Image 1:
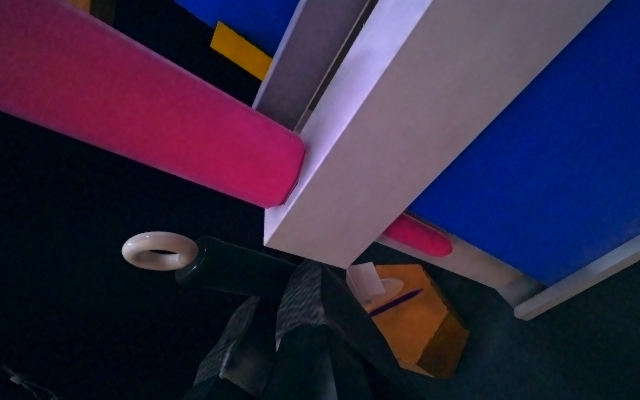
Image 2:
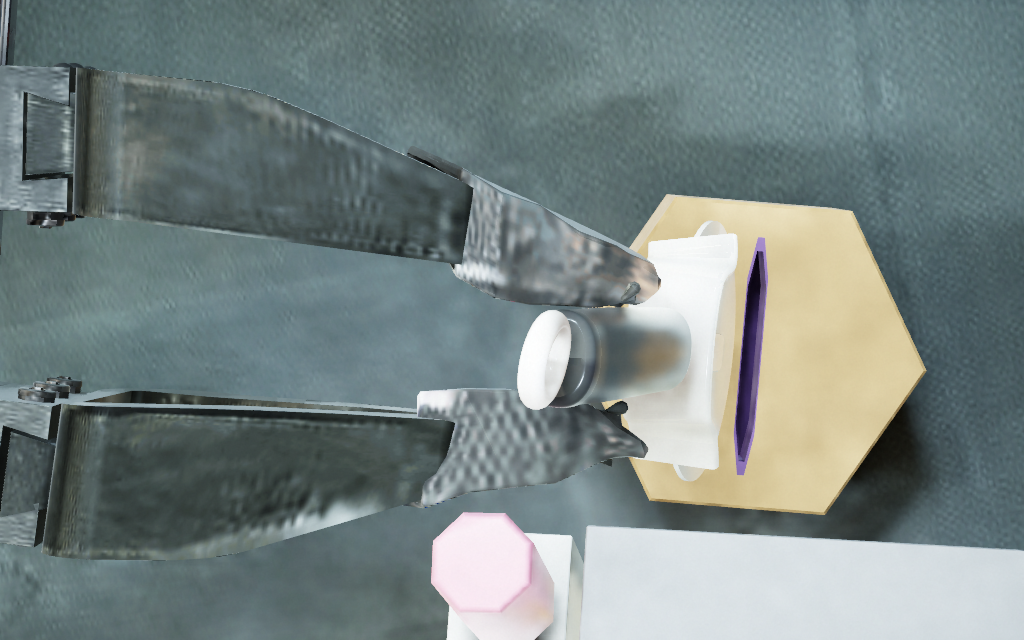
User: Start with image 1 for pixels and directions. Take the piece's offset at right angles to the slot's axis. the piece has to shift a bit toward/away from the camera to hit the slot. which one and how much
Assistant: away, 3.1 mm

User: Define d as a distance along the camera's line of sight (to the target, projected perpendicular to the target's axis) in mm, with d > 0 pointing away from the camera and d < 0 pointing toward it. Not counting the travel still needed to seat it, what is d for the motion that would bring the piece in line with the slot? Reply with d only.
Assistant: 3.1

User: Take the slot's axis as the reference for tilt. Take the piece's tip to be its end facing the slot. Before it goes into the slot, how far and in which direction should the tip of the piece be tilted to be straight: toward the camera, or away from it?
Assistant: 15° toward the camera

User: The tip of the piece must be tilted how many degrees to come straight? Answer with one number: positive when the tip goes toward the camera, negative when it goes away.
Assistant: +15°

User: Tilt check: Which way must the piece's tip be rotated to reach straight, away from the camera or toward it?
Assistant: The tip must be rotated 15° toward the camera.

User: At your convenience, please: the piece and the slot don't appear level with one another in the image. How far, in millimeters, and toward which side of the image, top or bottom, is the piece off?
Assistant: Toward the bottom, 4.2 mm

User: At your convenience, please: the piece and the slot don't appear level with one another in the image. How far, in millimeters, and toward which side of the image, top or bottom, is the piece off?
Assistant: Toward the bottom, 4.2 mm

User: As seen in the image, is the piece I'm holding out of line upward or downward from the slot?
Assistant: downward

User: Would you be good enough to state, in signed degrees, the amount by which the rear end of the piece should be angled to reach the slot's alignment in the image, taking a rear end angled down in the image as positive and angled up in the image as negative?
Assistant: -9°

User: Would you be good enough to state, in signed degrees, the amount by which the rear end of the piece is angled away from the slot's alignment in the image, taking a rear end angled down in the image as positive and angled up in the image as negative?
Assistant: +9°

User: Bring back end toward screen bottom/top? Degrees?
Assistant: Toward screen top, 9°
